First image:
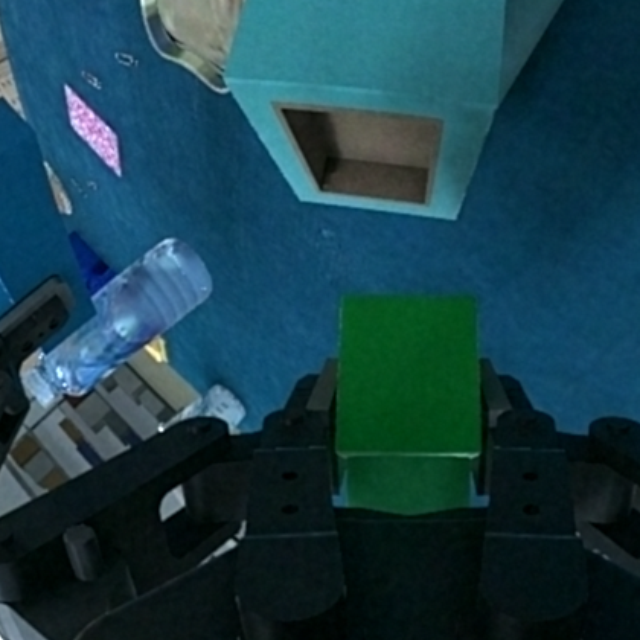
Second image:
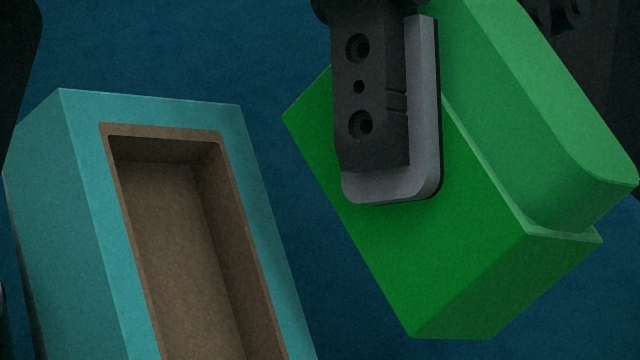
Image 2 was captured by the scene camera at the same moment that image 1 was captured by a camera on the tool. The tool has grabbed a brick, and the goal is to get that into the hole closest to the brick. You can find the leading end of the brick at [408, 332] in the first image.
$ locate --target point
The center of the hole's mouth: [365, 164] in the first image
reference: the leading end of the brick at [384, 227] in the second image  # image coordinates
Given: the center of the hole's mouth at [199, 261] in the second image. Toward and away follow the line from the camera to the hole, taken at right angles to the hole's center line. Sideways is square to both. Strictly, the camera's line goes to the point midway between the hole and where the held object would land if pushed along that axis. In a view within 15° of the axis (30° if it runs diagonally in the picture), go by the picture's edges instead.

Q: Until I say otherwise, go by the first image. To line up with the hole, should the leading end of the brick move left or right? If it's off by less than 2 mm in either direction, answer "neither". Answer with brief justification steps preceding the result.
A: Leading end at [408, 332], hole at [365, 164]
Gap along the axis ≈ 42.7 mm
Pushed straight in, it lands at [427, 184]
Its miss has a component of 63.9 px right
Scale that way ≈ 3.57 px/mm
Offset = 63.9 / 3.57 = 17.9 mm
Answer: left
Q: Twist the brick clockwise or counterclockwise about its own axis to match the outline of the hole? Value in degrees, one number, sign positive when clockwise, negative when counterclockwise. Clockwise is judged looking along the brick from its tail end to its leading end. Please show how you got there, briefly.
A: Across its leading end, its midline runs from [352, 331] to [463, 331]
Matched to the hole, that would run from [352, 331] to [463, 332]
So it's rolled about 1° counterclockwise
Answer: 1
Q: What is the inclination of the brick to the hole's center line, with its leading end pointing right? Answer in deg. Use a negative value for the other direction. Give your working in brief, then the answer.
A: Leading end at [408, 332]
30 mm back along its center line: [407, 440]
If it were straight, that would be at [393, 439]
The difference has a component of 12.4 px right
At about 3.71 px/mm, that's 12.4 / 3.71 = 3.3 mm
Its tail end leans asin(3.3 / 30) = 6° that way, so its leading end points left
Answer: -6
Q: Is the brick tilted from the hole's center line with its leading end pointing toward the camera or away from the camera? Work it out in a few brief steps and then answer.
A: If it were straight, the brick would be seen about 87° from end-on
It's seen about 74° from end-on
Its tail end leans 87 - 74 = 13° toward the camera, so its leading end points away from the camera
Answer: away
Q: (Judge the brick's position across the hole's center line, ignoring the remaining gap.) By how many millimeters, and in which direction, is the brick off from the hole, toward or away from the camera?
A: 10.1 mm away from the camera
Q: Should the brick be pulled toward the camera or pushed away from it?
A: pulled
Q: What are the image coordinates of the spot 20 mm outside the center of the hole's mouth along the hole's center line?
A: [354, 235]
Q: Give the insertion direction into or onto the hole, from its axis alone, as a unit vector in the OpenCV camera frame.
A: [0.13, -0.98, 0.16]
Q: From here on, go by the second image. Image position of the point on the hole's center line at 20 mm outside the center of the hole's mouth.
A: [251, 225]
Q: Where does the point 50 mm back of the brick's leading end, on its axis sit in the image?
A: [540, 79]
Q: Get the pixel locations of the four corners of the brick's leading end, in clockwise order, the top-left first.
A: [279, 115], [362, 131], [490, 341], [409, 339]
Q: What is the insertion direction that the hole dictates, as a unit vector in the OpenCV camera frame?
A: [-0.63, 0.45, 0.63]
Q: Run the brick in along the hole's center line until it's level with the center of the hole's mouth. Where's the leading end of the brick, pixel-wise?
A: [267, 303]
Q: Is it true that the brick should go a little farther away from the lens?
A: No
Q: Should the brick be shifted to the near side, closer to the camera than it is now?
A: Yes
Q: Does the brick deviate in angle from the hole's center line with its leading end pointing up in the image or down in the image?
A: down
